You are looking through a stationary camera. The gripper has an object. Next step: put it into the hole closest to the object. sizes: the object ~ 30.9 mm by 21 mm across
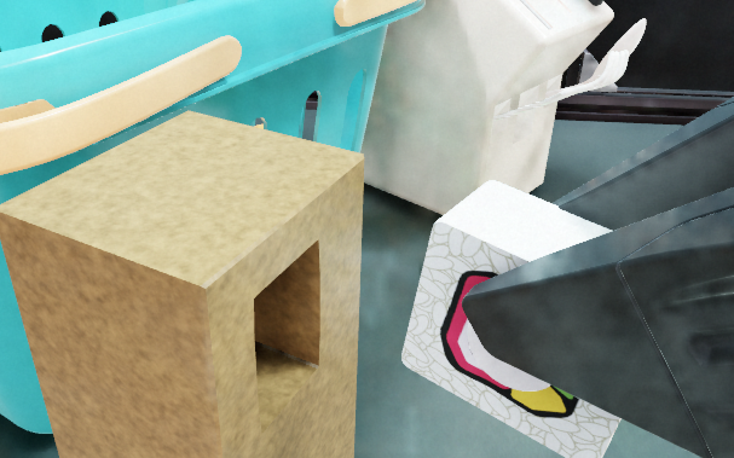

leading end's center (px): (442, 269)
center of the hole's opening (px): (290, 336)
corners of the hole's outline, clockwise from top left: (252, 299), (320, 237), (320, 365), (260, 435)
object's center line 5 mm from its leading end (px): (467, 282)
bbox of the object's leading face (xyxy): [398, 175, 487, 362]
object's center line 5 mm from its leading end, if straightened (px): (469, 278)
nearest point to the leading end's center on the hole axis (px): (410, 382)
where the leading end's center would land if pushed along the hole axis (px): (320, 232)
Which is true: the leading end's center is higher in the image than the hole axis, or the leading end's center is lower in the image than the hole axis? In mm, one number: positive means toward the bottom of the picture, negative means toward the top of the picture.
-20.6
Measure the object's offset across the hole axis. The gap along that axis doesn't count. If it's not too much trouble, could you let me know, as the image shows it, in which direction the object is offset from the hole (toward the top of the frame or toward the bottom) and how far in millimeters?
Toward the top of the frame, 20.6 mm
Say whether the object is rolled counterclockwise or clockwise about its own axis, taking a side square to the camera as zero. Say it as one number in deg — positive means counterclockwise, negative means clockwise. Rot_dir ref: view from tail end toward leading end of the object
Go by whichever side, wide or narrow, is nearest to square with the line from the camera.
+35
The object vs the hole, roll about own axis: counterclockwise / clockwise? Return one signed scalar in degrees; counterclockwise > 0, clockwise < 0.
-3
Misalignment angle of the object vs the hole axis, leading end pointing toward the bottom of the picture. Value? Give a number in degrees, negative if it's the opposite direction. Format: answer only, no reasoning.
-9
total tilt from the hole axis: 9 degrees
